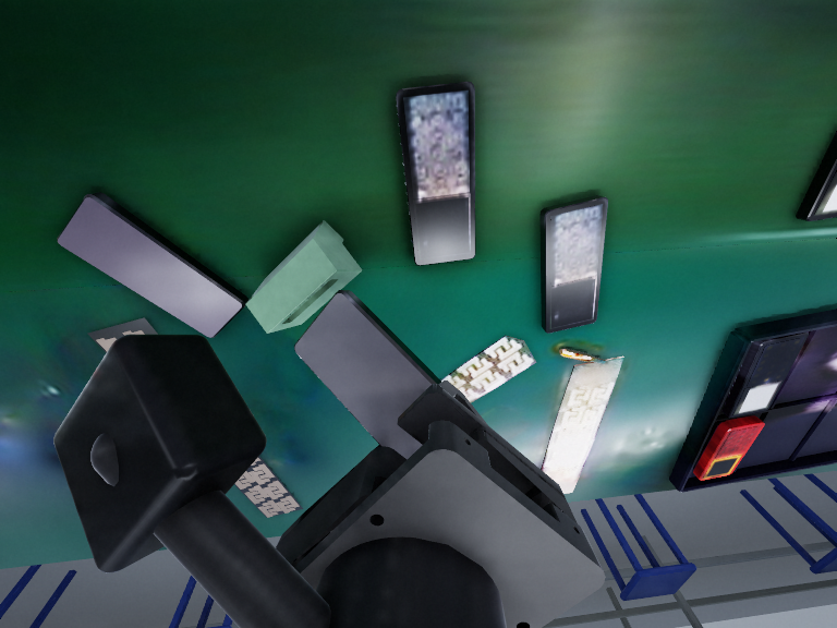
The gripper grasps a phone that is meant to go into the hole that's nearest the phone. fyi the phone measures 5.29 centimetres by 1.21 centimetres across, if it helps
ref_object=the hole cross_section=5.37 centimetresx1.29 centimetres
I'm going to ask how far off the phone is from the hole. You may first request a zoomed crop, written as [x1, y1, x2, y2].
[170, 200, 470, 500]
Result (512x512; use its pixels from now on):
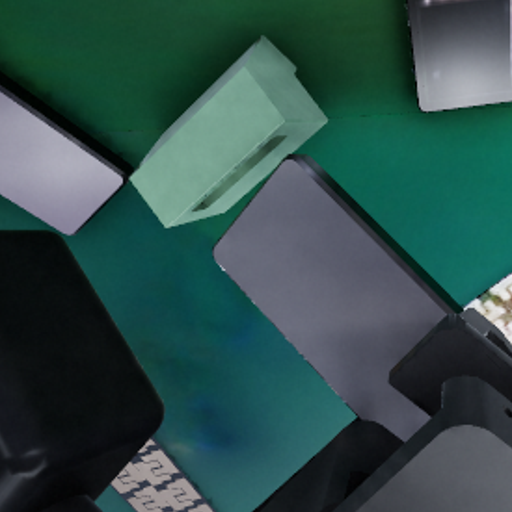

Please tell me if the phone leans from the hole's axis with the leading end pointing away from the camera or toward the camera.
away

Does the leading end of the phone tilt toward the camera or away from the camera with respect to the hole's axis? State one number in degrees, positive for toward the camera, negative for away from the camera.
-9

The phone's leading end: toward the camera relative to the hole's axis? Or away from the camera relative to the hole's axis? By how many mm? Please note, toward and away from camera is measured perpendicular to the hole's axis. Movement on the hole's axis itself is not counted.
Hard to tell from this view: probably between 41.0 mm toward and 28.0 mm toward. I'd look again from closer, or from another side.

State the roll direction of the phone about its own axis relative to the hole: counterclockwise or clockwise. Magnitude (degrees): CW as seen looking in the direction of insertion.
1° clockwise

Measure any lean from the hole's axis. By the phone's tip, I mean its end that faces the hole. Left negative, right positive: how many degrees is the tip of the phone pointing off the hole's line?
-6°

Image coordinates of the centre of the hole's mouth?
[238, 174]

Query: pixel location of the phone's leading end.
[254, 201]

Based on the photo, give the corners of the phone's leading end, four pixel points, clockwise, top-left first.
[286, 150], [302, 151], [225, 246], [206, 251]

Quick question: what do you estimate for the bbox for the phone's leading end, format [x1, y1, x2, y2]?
[206, 150, 302, 251]

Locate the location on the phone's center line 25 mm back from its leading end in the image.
[299, 248]

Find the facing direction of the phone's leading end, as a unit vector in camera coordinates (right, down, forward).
[-0.71, -0.69, 0.17]

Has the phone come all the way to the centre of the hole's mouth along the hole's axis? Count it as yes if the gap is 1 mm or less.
no

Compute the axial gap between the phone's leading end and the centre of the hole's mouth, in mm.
20.8

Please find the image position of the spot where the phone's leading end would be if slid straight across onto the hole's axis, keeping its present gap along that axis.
[267, 212]

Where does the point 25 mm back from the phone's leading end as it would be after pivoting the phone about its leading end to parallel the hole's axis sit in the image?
[294, 255]

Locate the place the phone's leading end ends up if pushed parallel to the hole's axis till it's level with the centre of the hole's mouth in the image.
[221, 157]

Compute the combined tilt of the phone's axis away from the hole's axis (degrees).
11

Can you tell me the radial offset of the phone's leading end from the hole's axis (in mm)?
33.3
